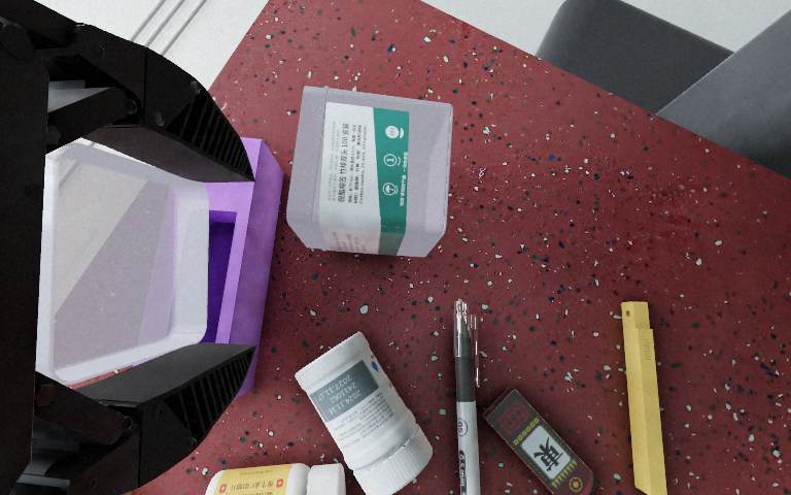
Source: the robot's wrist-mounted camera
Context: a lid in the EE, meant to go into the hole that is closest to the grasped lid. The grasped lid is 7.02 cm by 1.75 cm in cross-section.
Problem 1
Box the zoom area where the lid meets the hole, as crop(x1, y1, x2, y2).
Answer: crop(0, 40, 370, 410)
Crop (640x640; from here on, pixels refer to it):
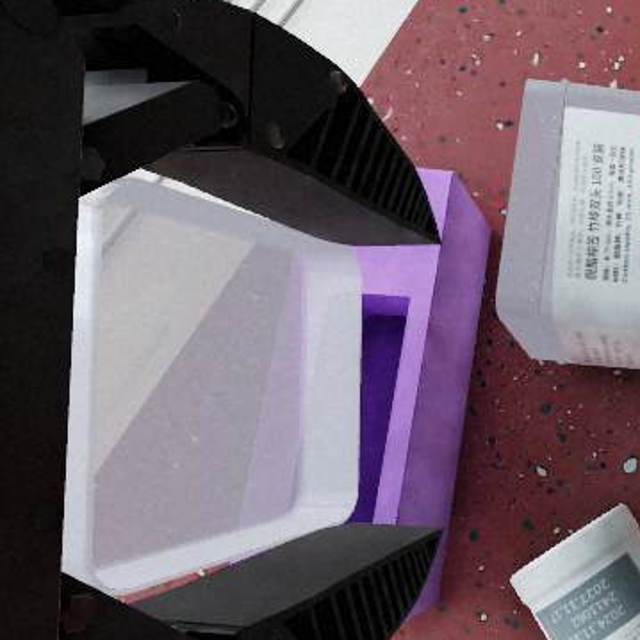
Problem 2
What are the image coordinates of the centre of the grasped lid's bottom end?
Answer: (330, 383)
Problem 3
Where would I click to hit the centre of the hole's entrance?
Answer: (346, 425)
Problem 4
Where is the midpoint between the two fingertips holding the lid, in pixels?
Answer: (412, 384)
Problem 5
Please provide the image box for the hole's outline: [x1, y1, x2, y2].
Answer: [277, 289, 410, 571]
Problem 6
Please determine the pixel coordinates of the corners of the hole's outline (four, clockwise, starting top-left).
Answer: (329, 289), (410, 297), (364, 571), (277, 563)
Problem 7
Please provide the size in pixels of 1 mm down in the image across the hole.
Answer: 3.7
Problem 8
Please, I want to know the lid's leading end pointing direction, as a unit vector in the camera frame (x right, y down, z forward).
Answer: [0.13, 0.04, 0.99]
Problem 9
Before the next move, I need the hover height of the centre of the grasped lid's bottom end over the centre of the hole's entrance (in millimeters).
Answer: 11.9 mm
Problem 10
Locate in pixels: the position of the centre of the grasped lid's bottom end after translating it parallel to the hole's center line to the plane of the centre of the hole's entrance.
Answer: (350, 390)
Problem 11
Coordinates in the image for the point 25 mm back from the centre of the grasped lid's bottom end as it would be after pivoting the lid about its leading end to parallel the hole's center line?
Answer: (279, 366)
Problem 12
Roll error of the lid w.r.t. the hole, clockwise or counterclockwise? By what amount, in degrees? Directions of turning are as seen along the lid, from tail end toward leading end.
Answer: counterclockwise, 4 degrees
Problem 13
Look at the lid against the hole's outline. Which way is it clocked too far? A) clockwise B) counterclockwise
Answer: B
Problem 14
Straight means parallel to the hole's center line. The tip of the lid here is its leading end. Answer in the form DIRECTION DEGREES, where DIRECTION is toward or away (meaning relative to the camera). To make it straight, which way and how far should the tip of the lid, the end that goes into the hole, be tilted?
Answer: away 6
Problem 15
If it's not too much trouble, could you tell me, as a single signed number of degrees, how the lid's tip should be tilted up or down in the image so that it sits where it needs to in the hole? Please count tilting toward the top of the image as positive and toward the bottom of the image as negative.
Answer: -11°
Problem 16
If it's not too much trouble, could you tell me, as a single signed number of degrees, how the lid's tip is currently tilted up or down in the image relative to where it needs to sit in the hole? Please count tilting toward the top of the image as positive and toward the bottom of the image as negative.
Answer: +11°
